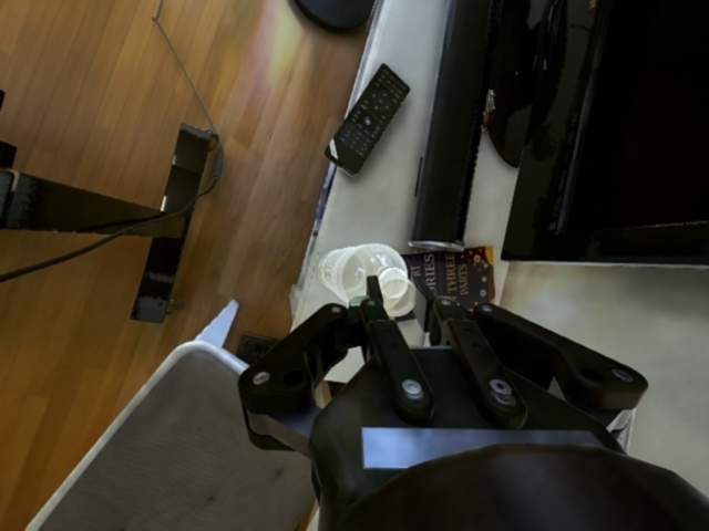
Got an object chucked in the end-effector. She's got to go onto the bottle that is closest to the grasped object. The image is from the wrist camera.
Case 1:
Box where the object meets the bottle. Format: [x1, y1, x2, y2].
[330, 230, 450, 350]
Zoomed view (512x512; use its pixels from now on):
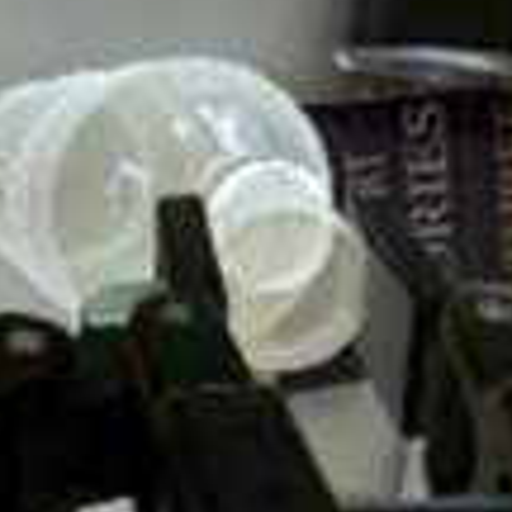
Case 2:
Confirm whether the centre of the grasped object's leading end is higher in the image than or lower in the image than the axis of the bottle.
lower
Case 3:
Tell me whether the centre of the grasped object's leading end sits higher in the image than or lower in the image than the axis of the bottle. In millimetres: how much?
lower, 6.9 mm
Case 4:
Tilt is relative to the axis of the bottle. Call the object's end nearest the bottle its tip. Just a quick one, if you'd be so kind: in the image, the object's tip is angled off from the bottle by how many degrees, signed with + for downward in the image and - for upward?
-12°
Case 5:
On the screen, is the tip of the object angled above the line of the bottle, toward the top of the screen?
Yes
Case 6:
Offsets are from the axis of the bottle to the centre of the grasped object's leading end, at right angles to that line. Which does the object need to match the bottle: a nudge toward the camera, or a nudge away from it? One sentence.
It needs a nudge away from the camera.
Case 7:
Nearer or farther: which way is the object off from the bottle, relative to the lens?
Nearer
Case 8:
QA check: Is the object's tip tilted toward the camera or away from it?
The tip is tilted 12° away from the camera.
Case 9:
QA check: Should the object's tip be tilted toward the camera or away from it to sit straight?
The tip should be tilted 12° toward the camera.
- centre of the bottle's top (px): (279, 227)
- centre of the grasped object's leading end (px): (272, 268)
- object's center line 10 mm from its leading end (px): (283, 287)
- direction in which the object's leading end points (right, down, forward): [-0.02, -0.18, 0.98]
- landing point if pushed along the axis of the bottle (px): (251, 261)
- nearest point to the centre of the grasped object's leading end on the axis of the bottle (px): (300, 232)
